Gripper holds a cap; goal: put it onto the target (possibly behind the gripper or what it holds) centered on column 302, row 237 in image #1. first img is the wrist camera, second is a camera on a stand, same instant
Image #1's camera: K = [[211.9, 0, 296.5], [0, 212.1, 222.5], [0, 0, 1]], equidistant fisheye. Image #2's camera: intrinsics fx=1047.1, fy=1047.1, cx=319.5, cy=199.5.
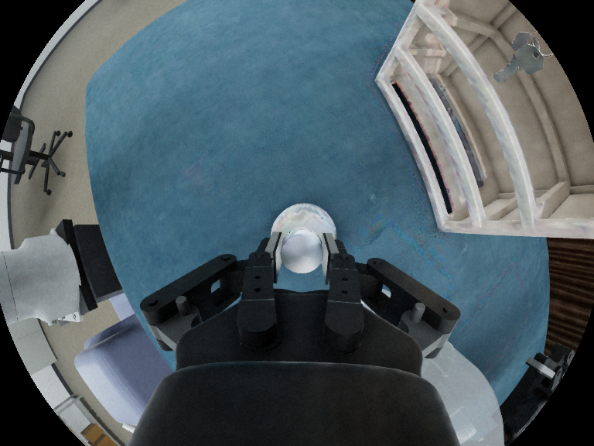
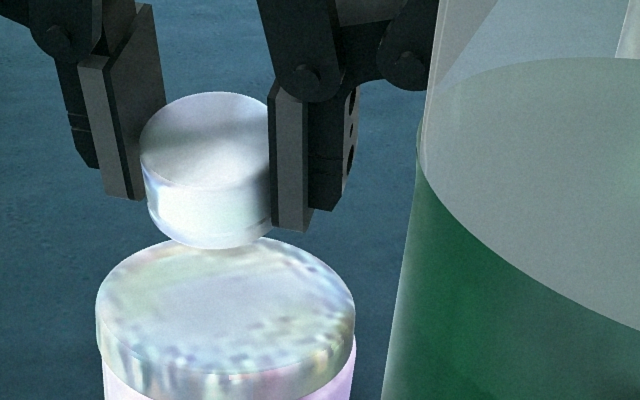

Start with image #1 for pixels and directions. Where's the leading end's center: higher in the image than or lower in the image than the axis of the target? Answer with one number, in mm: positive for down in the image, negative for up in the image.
4

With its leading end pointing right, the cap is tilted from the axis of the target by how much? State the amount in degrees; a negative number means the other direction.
1

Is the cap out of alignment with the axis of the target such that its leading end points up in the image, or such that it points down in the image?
Up

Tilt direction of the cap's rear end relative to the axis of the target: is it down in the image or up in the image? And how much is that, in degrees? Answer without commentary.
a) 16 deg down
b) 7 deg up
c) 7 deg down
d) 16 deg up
a
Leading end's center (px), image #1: [302, 244]
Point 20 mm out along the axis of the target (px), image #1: [302, 238]
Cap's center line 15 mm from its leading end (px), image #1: [301, 253]
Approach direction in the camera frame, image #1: [0.02, 0.00, 1.00]
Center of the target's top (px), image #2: [222, 290]
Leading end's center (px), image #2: [218, 201]
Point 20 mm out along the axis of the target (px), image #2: [225, 215]
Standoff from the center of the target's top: 26 mm
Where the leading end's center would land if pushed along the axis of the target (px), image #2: [215, 299]
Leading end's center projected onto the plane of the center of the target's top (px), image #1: [302, 241]
